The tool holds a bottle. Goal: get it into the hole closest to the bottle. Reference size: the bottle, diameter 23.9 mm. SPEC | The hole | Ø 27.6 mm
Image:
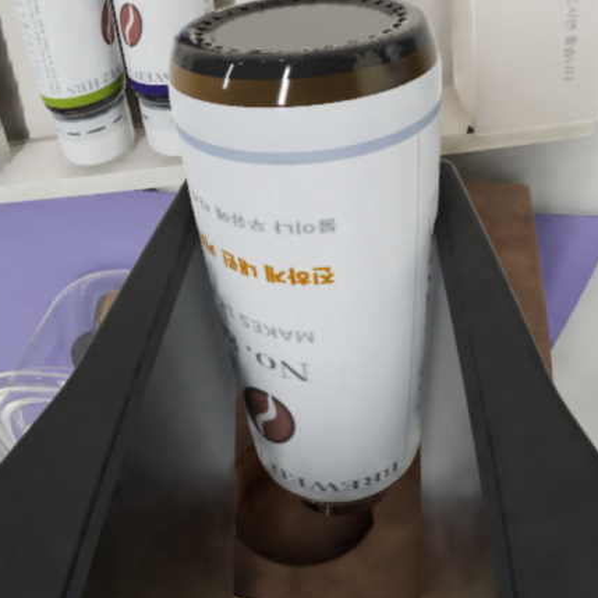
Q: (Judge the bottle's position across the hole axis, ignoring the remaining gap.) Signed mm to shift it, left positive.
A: 7 mm
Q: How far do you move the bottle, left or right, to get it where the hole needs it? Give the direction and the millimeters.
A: 7 mm left
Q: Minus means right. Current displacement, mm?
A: -7 mm
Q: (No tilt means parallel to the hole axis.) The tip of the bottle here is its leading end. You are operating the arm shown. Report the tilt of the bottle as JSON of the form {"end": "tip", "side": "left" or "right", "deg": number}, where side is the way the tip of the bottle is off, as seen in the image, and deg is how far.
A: {"end": "tip", "side": "right", "deg": 3}
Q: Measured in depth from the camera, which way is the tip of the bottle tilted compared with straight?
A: Toward the camera
